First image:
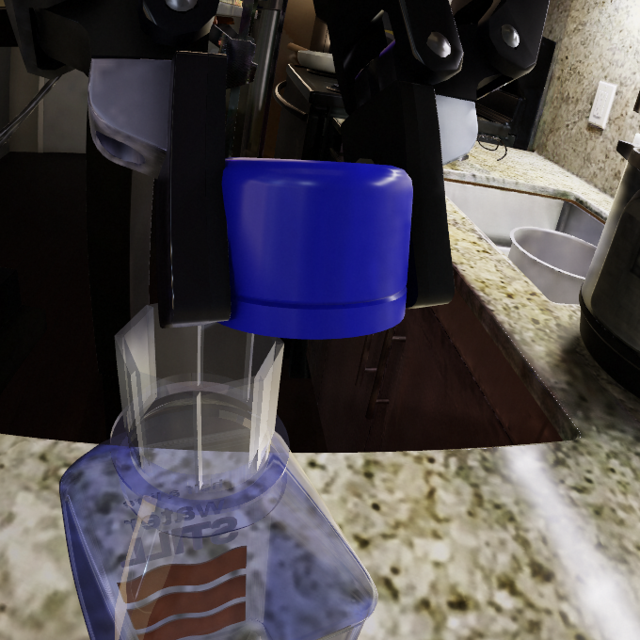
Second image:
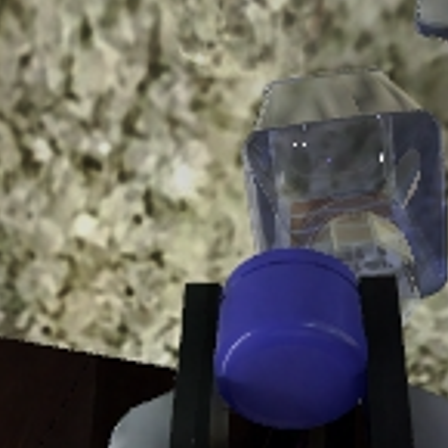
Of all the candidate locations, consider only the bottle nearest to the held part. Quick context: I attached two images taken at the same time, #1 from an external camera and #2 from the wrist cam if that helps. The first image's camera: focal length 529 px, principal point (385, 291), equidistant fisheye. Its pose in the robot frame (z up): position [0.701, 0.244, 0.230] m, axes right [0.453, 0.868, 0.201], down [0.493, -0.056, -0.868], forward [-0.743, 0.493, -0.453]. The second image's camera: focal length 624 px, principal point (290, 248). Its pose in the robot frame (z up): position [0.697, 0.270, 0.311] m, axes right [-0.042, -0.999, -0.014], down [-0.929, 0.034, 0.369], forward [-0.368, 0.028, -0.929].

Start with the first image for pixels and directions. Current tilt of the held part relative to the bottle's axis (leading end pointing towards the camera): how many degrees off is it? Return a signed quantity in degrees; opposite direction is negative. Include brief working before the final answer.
If it were straight, the held part would be seen about 60° from end-on
It's seen about 74° from end-on
Its tail end leans 74 - 60 = 14° farther from the camera, so its leading end points closer to the camera
Answer: +14

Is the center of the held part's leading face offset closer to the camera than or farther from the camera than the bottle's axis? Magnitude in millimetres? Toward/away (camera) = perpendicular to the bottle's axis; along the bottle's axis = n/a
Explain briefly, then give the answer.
The first image: leading end at (303, 305), bottle at (199, 339)
The second image: leading end at (292, 305), bottle at (365, 293)
Let g be the gap along the axis, d the offset away from the first image's camera, and s the offset to the right in the first image
s ≈ 15.8 mm
In the first image it looks 5.7 mm out along the axis: 0.82 g + 0.57 d - 0.07 s = 5.7
In the second image it looks -16.2 mm across the axis (right is positive): -0.49 d - 0.87 s = -16.2
Solving: g = 4.8 mm, d = 5.0 mm
Answer: 5.0 mm farther

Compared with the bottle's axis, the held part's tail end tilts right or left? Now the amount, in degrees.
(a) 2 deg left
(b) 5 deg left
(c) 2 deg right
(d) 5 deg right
b

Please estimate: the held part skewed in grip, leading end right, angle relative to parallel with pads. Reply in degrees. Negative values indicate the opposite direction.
+1
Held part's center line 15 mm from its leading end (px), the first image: (308, 209)
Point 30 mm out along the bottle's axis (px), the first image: (210, 142)
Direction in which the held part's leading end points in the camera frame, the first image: [-0.07, 0.97, 0.24]
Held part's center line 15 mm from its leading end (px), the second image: (292, 356)
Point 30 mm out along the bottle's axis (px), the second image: (382, 366)
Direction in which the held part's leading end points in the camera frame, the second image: [0.00, -0.60, 0.80]
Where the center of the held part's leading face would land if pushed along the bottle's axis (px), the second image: (292, 295)
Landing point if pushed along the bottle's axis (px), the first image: (300, 331)

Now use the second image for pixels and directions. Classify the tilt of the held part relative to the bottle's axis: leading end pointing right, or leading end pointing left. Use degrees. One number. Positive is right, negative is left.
+1
